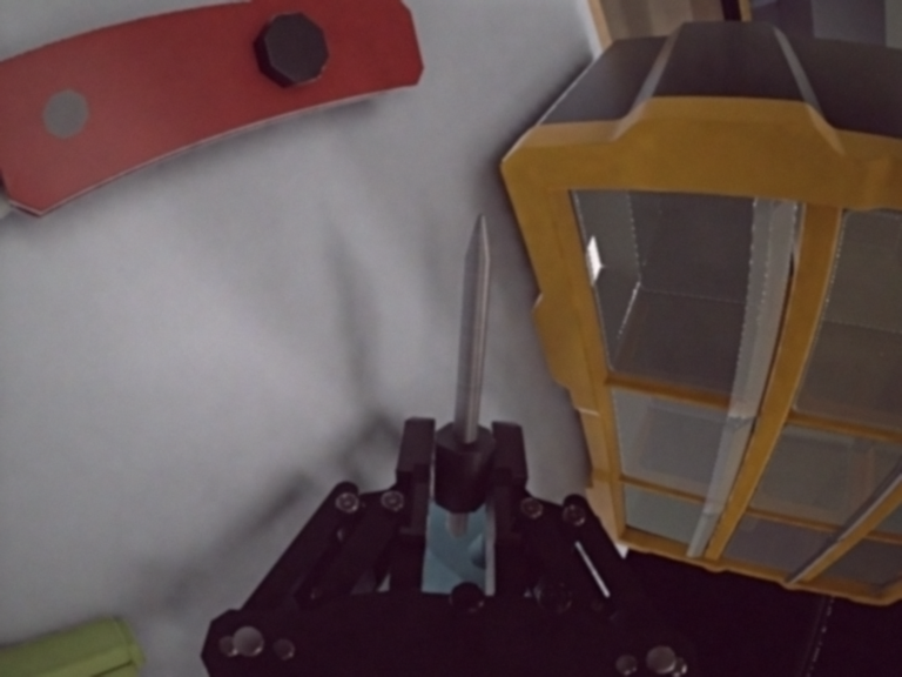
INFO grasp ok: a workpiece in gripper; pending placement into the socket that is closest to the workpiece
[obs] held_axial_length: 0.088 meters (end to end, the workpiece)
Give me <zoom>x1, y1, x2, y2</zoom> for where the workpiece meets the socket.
<zoom>360, 377, 660, 677</zoom>
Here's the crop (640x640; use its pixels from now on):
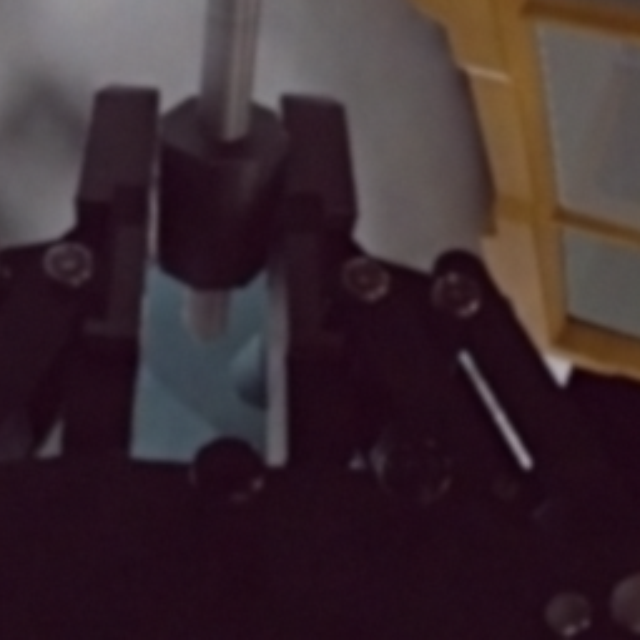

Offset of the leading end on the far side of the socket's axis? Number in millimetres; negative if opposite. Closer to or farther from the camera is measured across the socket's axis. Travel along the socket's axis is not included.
-1.7

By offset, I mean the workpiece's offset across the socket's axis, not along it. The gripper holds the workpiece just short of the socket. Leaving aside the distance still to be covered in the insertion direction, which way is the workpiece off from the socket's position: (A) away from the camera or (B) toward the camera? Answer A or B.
B

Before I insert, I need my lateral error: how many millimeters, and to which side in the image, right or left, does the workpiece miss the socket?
12.0 mm, left

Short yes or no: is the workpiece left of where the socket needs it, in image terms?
Yes

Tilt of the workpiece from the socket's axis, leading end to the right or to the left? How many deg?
7.8° left

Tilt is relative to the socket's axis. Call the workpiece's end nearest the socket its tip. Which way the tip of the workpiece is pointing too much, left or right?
It points too much to the left.

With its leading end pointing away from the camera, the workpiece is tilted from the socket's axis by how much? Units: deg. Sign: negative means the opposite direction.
1.1

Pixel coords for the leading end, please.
(204, 335)

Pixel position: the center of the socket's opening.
(294, 369)

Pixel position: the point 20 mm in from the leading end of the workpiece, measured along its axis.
(214, 224)

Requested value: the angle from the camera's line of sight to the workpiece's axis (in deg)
43.7

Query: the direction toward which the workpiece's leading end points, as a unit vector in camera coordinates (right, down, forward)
[-0.05, 0.93, 0.37]

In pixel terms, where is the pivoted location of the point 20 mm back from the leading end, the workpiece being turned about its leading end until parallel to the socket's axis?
(192, 223)

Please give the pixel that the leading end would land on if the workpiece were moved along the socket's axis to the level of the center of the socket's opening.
(210, 384)
